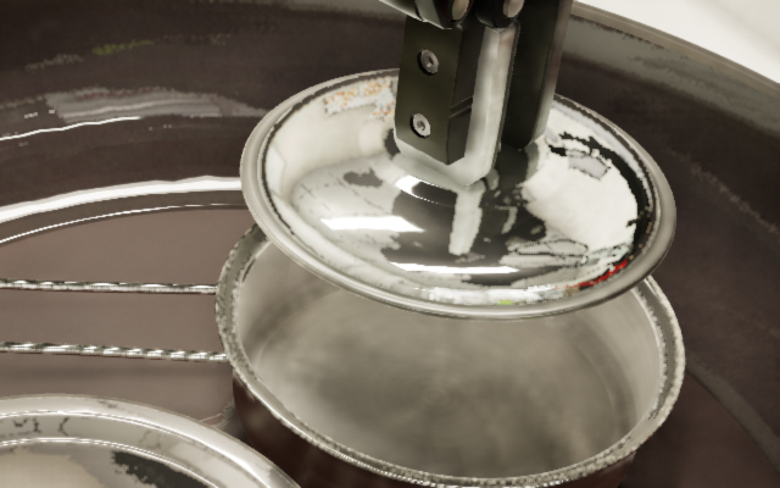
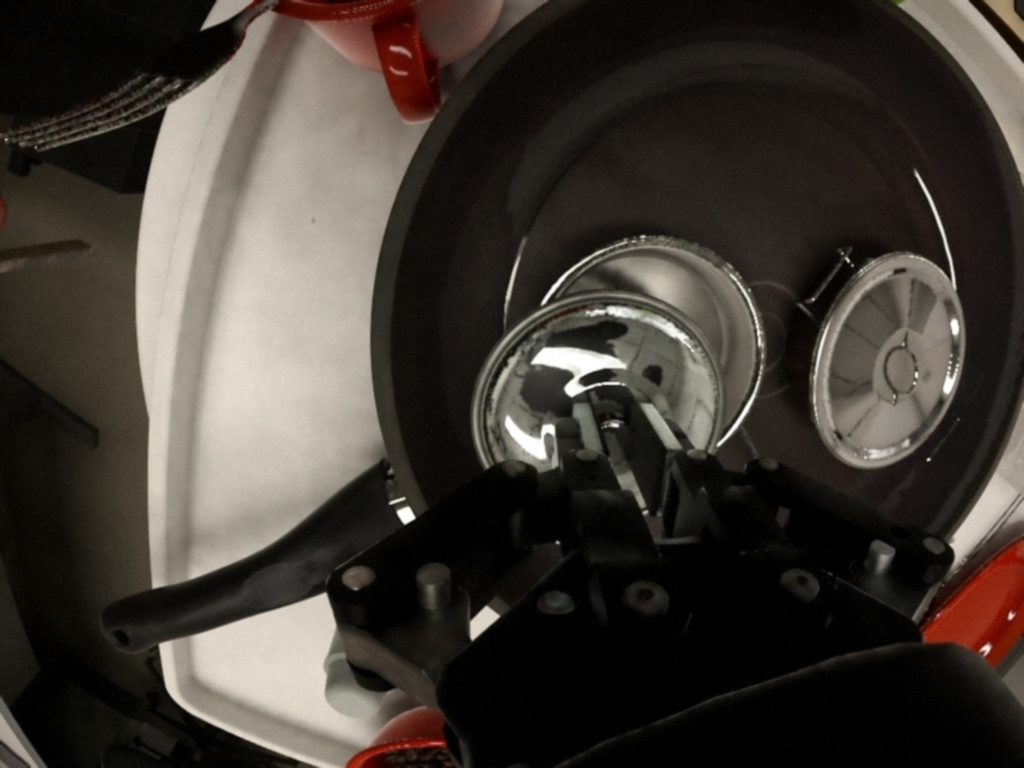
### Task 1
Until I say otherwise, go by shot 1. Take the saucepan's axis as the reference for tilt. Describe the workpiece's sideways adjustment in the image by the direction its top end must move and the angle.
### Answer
Right, 2°

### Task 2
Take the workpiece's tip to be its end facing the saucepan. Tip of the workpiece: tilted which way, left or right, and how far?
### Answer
2° to the right

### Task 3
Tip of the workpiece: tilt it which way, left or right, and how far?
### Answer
2° to the left

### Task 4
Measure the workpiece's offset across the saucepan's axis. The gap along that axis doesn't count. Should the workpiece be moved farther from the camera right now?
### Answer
No

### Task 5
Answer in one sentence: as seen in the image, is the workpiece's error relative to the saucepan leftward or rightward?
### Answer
Its error is leftward.
